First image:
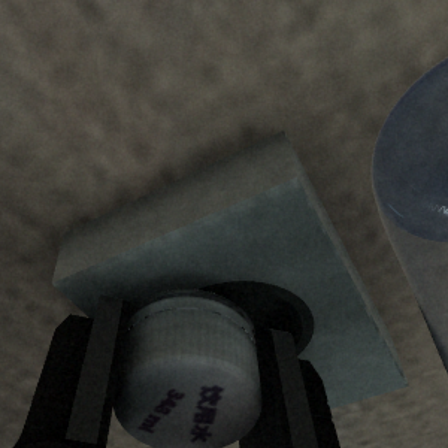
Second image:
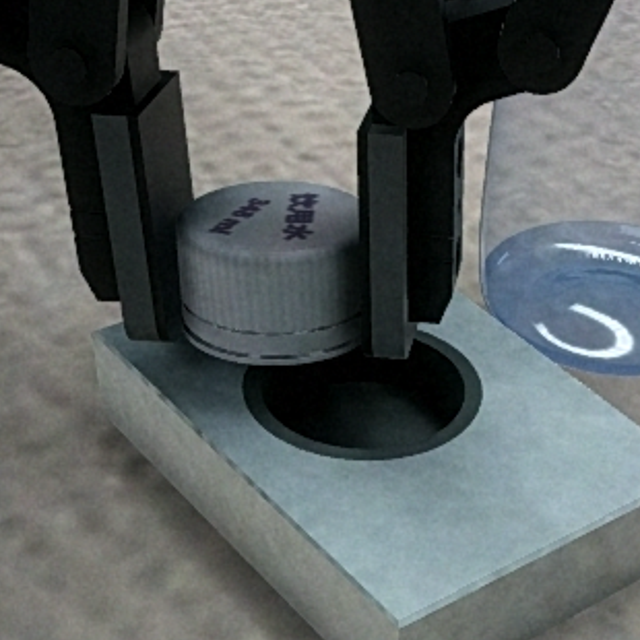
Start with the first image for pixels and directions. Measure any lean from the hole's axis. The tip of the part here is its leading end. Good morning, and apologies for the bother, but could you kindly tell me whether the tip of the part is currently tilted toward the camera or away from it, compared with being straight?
Away

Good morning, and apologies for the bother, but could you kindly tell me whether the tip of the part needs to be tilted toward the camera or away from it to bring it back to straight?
Toward

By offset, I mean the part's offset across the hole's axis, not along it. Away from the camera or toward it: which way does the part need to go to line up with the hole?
away

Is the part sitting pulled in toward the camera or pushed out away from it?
Pulled in toward the camera, 9 mm.

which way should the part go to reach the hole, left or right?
right
